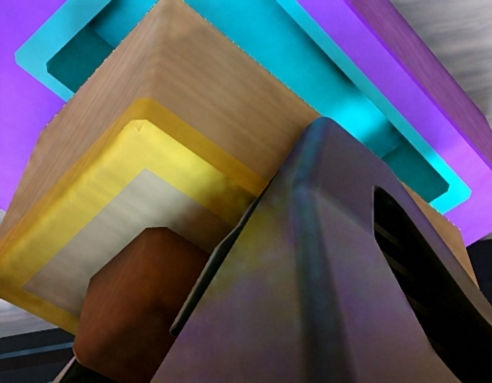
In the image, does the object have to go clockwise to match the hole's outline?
Yes.
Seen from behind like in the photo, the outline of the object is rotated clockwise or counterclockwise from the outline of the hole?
counterclockwise
